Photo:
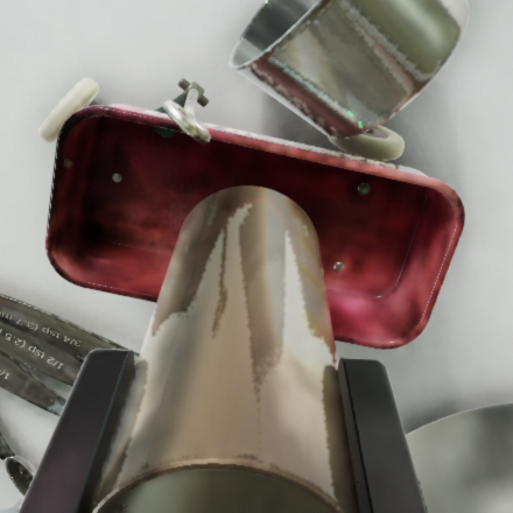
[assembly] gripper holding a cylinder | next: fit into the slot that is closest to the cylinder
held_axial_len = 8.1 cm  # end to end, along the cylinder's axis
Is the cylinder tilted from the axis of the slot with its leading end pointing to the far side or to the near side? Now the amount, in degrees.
1 deg to the far side

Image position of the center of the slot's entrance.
x=250, y=236

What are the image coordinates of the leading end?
x=248, y=250

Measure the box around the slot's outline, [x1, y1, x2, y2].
[48, 107, 468, 350]

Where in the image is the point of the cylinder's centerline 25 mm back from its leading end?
x=243, y=308

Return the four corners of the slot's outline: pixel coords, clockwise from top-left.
x=68, y=107, x=468, y=196, x=410, y=350, x=48, y=274

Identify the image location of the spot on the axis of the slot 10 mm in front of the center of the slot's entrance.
x=248, y=256

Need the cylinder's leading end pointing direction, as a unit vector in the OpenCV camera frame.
[0.04, -0.34, 0.94]

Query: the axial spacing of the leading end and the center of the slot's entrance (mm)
7.7

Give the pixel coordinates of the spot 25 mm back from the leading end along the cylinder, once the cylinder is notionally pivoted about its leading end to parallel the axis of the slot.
x=243, y=310
